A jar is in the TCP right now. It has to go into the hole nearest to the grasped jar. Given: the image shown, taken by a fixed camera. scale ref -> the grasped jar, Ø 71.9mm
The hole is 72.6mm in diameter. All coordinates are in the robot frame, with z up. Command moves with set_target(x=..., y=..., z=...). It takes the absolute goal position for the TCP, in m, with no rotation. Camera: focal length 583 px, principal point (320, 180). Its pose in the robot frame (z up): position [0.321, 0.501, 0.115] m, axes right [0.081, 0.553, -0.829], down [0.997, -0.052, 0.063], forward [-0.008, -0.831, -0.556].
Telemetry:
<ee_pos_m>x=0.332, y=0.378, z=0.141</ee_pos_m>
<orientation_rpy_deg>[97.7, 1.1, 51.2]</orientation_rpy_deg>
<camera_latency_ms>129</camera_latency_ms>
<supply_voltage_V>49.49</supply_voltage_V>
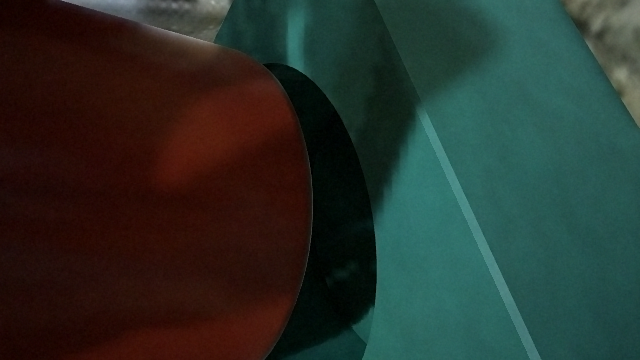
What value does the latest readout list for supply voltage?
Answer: 49.49 V
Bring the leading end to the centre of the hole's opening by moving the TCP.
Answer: set_target(x=0.337, y=0.387, z=0.133)
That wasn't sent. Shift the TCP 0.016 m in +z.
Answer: set_target(x=0.332, y=0.378, z=0.157)
